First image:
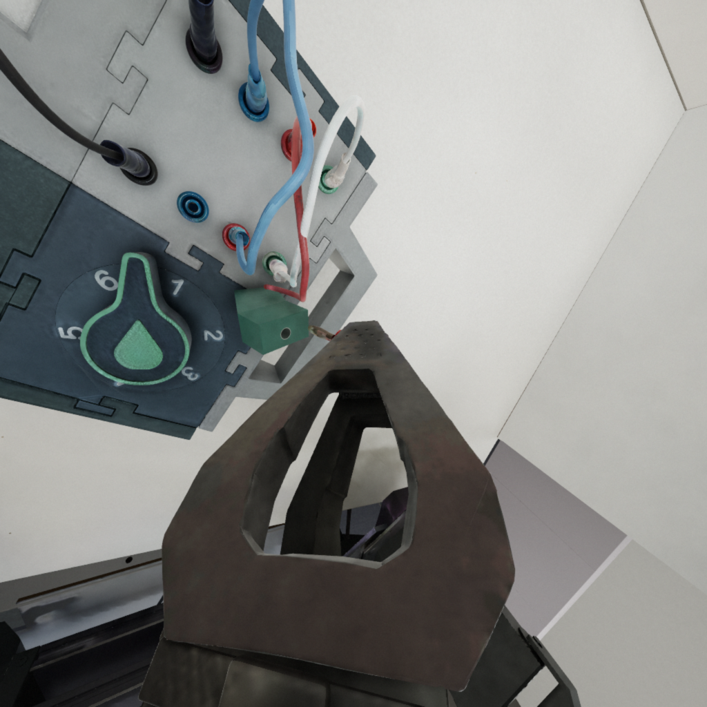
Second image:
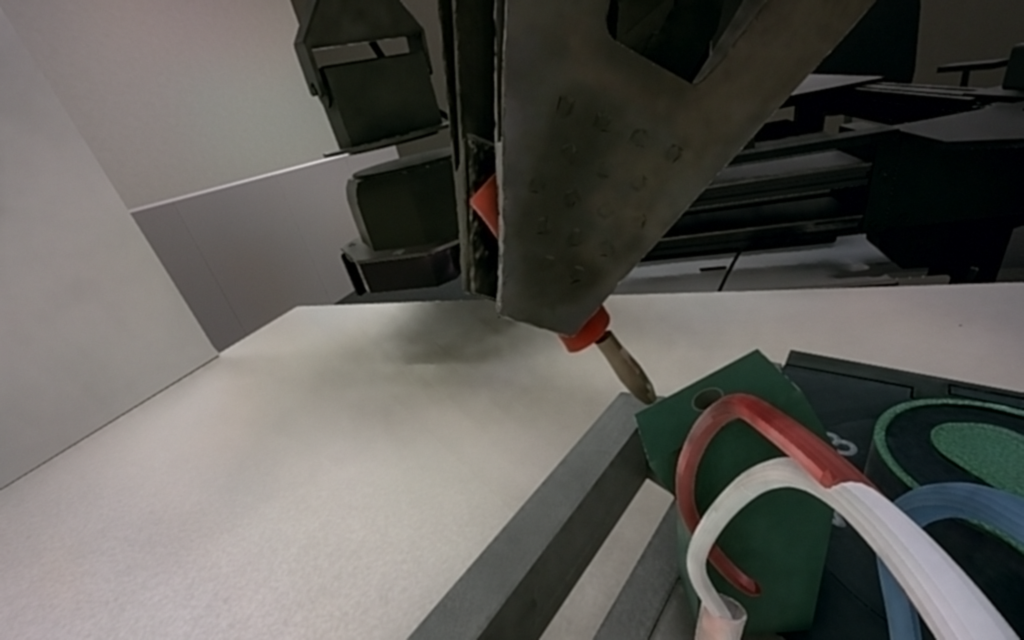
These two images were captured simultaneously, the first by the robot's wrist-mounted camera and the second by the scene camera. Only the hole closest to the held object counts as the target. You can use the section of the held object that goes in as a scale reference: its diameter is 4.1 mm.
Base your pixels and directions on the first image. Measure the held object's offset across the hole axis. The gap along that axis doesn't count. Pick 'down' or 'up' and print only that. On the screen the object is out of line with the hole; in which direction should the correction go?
down

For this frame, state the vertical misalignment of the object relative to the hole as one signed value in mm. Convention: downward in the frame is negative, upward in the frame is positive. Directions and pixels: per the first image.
+7.0 mm

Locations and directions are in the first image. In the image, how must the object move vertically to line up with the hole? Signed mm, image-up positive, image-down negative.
-7.0 mm

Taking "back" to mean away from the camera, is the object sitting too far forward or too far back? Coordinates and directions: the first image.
too far back
